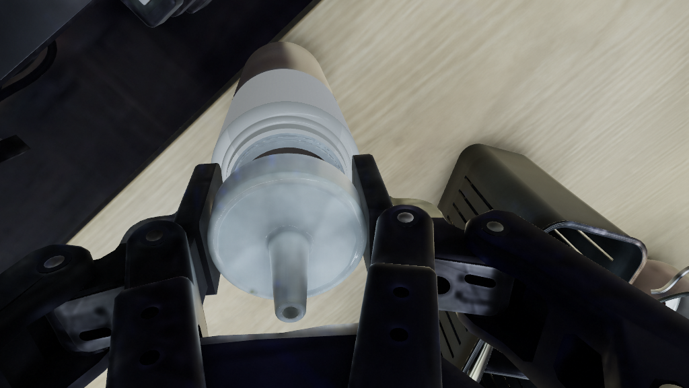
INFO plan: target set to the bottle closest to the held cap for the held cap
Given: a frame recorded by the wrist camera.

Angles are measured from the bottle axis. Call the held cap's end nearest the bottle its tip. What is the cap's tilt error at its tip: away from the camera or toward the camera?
The tip is off by 4.9° toward the camera.
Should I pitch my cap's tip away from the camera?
Yes.
